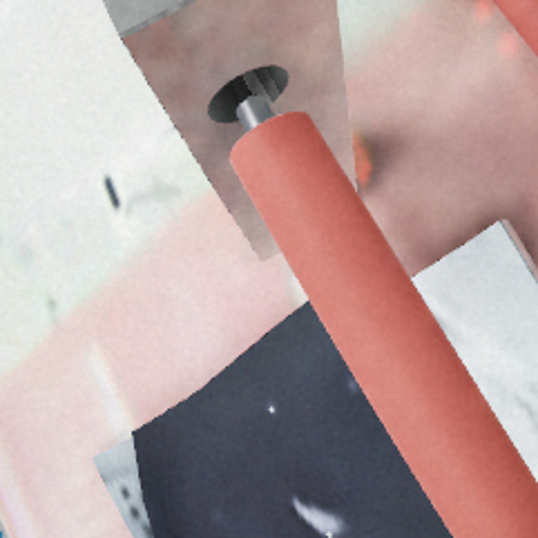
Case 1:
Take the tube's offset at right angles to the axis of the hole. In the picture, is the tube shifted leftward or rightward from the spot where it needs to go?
It's shifted leftward.
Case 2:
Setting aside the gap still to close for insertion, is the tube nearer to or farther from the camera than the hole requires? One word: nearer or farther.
nearer
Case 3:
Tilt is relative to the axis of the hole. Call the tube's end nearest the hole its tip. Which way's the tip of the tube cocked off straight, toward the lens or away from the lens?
Toward
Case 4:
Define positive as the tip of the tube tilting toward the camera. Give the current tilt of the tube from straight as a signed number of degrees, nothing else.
5
